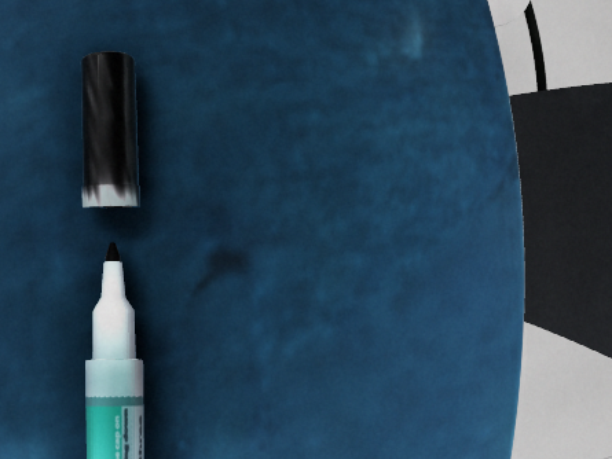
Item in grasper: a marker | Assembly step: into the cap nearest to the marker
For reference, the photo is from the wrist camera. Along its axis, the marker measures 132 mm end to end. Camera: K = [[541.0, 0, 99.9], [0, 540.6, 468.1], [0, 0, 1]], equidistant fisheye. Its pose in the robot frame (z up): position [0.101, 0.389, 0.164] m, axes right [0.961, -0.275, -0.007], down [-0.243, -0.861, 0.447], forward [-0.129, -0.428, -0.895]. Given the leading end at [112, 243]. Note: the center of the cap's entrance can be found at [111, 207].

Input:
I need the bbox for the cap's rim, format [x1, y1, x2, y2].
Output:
[88, 206, 133, 207]

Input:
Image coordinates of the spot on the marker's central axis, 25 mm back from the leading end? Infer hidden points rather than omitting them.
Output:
[113, 328]

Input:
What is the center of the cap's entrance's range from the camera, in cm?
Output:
15.5 cm

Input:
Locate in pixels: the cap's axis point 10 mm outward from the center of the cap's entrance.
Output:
[111, 241]

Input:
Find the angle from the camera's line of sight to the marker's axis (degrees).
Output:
74

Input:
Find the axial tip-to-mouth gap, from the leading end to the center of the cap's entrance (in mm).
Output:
10.5

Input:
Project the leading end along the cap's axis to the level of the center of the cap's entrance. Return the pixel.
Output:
[111, 207]

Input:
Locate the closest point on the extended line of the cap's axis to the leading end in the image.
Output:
[111, 243]

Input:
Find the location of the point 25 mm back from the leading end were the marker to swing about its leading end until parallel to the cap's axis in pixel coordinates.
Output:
[114, 327]

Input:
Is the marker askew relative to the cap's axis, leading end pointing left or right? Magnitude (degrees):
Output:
0 deg

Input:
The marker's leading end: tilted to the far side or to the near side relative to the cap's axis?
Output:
far side

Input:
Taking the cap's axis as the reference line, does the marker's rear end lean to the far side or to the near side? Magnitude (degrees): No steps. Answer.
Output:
18 deg to the near side

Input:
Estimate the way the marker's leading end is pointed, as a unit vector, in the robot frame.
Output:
[0.25, 0.92, -0.31]

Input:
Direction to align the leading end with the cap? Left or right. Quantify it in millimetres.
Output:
0.2 mm left

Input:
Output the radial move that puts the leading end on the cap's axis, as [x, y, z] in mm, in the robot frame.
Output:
[-0.2, 0.1, 2.2]

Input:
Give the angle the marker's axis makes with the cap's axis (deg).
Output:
18

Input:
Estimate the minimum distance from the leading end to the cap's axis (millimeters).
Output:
2.2
